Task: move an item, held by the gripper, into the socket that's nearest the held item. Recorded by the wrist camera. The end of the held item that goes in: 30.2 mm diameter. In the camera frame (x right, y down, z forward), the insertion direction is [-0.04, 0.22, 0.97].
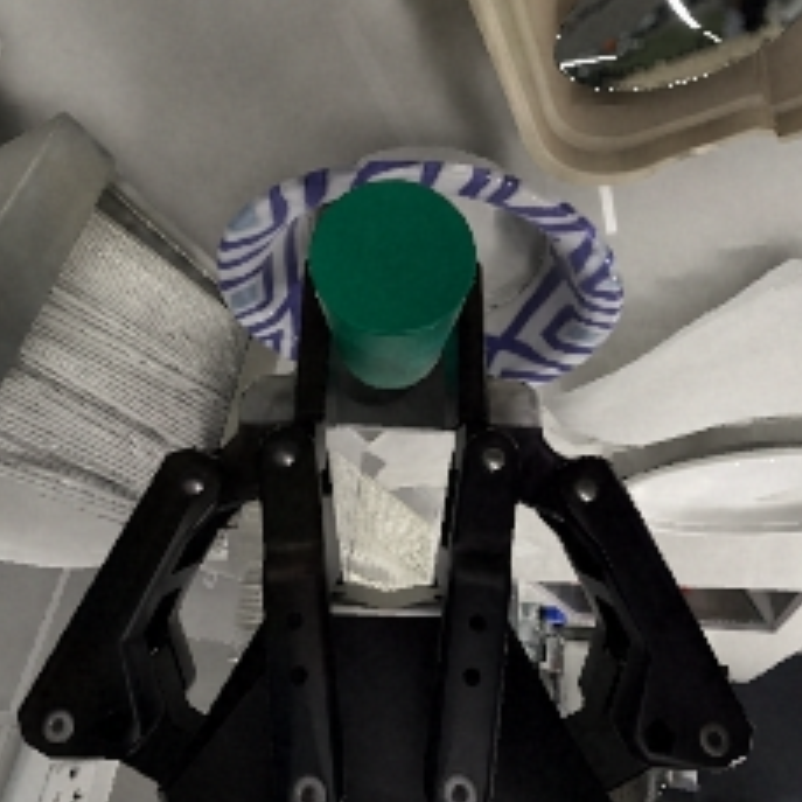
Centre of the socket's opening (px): x=375, y=360
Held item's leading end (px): x=389, y=337
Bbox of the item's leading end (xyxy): [336, 287, 442, 389]
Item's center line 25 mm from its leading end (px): x=391, y=311
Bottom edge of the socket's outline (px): x=375, y=406
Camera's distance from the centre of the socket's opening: 19.5 cm
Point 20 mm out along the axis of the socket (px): x=375, y=347
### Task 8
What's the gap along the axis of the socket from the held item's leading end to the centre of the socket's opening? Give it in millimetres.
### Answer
Can't tell exactly from nearly end-on: about 28 to 48 mm. A look from the side would settle it.
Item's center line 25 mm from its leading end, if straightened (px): x=393, y=310
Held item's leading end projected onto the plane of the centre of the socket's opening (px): x=385, y=367
